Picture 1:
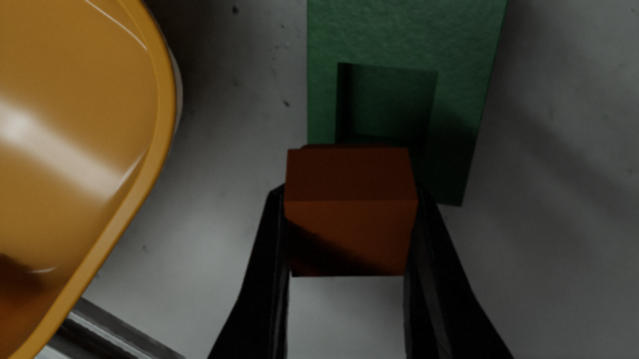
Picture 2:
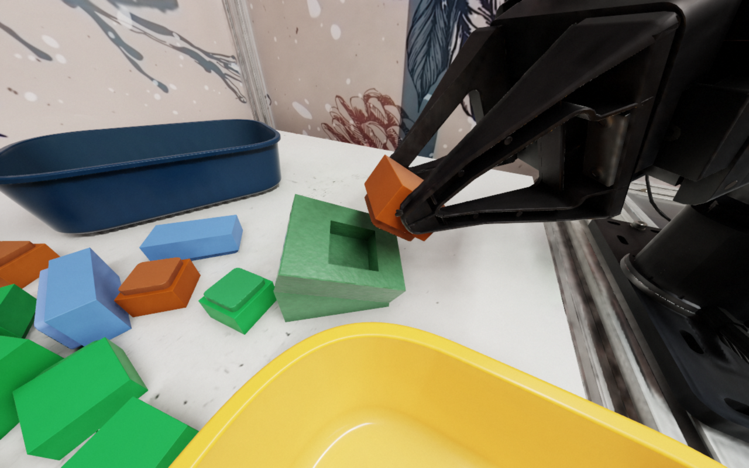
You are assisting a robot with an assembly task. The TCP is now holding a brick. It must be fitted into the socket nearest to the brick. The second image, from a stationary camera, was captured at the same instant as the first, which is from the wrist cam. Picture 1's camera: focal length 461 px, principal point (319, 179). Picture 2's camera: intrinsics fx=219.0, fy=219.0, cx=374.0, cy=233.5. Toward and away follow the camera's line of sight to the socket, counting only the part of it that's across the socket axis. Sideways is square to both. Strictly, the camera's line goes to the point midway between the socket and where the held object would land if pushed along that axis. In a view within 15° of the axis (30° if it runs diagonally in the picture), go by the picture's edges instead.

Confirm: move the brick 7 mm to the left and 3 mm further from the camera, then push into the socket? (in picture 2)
No. Tilt the brick's back end 3 degrees to the left and 17 degrees nearer to the camera, pivoting on its leading end. Then make that move, and push it straight in.
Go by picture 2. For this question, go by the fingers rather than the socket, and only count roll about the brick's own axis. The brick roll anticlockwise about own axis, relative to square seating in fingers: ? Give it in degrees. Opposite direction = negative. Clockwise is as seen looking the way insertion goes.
0
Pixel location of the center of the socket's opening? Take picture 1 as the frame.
(382, 112)
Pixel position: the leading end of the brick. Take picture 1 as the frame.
(345, 176)
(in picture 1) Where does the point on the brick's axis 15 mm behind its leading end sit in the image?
(347, 215)
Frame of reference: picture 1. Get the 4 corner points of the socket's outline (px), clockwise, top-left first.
(337, 62), (438, 71), (424, 159), (334, 148)
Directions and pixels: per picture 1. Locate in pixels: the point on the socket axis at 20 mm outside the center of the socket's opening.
(375, 138)
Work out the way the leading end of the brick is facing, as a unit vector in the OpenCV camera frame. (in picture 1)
[0.00, -0.71, 0.71]
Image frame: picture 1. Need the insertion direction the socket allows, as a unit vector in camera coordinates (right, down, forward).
[0.22, -0.53, 0.82]
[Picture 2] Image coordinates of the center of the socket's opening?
(354, 245)
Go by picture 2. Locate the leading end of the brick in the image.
(387, 218)
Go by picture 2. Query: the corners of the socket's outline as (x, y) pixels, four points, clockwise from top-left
(330, 220), (374, 230), (378, 271), (327, 263)
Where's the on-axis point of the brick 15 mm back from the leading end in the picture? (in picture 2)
(405, 197)
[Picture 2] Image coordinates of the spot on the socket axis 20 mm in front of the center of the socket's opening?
(366, 227)
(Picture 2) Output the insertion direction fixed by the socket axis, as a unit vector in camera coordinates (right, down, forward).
[-0.43, 0.56, 0.71]
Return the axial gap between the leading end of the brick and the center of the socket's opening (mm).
38 mm
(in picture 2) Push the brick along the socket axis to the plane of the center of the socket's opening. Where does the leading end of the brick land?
(359, 254)
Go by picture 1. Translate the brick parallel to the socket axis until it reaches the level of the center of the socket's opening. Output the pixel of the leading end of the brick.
(364, 120)
